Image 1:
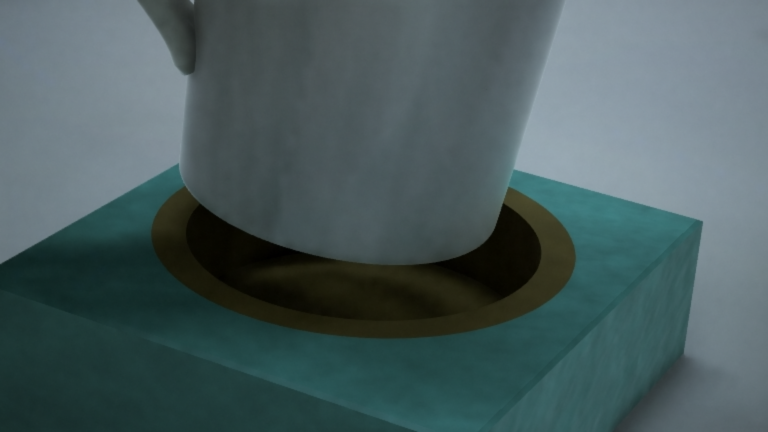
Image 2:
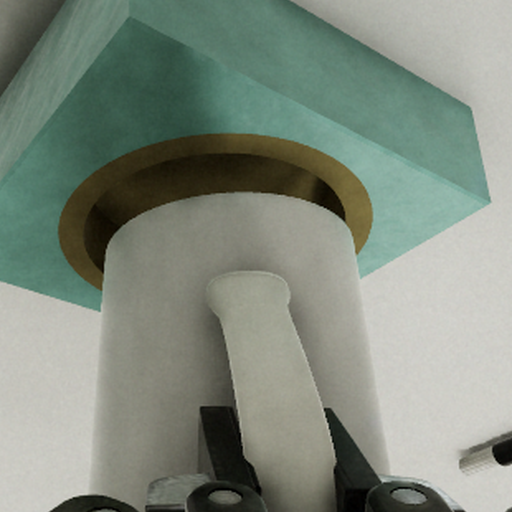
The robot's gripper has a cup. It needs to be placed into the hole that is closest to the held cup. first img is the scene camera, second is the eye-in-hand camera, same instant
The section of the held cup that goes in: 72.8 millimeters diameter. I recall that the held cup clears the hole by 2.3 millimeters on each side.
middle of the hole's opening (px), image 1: (364, 236)
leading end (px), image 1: (337, 192)
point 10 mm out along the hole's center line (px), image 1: (367, 195)
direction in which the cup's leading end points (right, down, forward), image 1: [-0.19, 0.90, 0.40]
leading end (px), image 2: (226, 252)
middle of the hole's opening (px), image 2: (212, 238)
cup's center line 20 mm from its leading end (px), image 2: (229, 317)
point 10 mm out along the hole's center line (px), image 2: (213, 267)
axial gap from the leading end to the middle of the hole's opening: 9 mm
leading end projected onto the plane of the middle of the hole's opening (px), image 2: (225, 226)
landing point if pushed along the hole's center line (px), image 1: (335, 229)
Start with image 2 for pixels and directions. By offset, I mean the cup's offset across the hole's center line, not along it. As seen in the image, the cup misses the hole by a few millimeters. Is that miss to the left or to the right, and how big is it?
To the right, 4 mm
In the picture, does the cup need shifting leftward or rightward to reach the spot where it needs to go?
It needs shifting leftward.
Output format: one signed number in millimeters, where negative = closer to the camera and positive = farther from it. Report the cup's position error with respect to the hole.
-6
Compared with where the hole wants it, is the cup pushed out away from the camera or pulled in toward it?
Pulled in
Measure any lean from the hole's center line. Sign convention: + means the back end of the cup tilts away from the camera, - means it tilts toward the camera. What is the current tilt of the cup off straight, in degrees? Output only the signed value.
+7
